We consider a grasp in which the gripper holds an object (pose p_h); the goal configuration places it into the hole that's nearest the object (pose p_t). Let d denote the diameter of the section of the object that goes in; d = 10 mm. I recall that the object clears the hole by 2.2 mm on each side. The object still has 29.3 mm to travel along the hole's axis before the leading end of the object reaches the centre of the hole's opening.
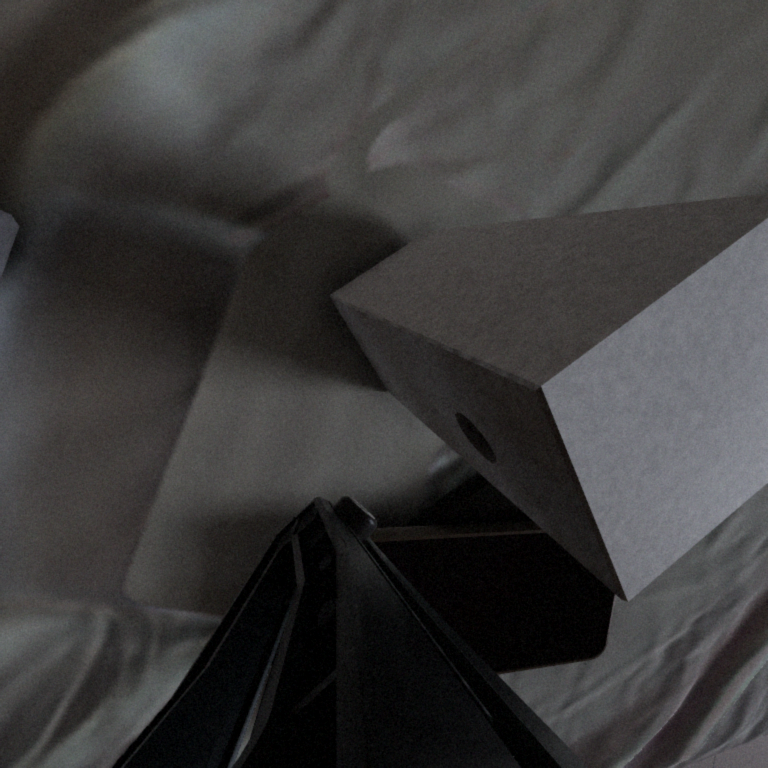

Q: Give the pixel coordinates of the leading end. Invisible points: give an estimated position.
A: (362, 507)

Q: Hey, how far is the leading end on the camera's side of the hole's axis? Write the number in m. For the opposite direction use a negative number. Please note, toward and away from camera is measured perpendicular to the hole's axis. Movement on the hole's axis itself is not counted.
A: 0.002

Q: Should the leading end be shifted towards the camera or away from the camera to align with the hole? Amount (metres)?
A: 0.002 m away

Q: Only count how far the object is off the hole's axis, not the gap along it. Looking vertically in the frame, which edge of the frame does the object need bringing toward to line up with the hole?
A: The bottom edge

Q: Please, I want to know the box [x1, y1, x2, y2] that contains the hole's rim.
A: [455, 412, 496, 463]

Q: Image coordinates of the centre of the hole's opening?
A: (475, 437)

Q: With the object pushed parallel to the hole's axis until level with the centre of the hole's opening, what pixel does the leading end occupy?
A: (470, 428)

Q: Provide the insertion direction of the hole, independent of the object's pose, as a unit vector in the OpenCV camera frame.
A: [0.81, -0.57, 0.12]

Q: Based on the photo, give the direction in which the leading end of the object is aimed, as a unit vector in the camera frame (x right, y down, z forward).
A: [0.64, -0.74, 0.18]

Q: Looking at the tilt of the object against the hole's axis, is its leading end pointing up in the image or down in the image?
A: Up

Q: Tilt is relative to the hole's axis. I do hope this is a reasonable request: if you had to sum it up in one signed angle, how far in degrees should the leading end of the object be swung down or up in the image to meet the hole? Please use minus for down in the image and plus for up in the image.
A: -14.5°

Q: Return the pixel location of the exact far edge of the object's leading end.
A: (364, 506)

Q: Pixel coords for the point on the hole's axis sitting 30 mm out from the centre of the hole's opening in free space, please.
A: (366, 518)
